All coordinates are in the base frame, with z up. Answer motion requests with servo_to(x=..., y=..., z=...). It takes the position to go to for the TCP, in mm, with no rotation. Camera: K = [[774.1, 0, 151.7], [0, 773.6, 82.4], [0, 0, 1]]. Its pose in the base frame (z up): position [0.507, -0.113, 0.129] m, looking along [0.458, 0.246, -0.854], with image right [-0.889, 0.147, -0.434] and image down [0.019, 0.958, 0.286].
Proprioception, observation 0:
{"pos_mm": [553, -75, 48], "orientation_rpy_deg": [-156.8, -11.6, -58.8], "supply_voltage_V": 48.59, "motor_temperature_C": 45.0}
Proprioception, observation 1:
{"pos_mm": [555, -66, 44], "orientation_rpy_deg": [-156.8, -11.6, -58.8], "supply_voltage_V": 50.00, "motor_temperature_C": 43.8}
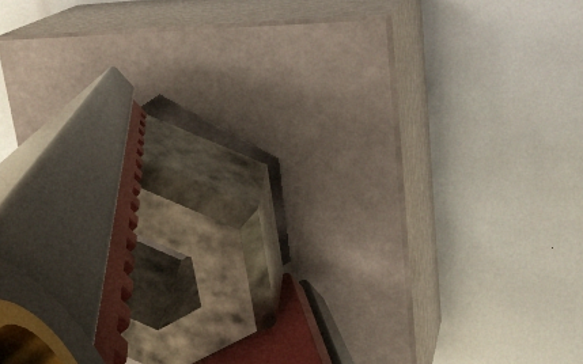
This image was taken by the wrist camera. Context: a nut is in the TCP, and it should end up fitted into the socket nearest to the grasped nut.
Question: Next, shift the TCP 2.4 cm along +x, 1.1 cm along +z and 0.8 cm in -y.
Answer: servo_to(x=579, y=-74, z=55)
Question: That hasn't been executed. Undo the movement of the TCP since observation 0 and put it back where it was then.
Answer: servo_to(x=553, y=-75, z=48)
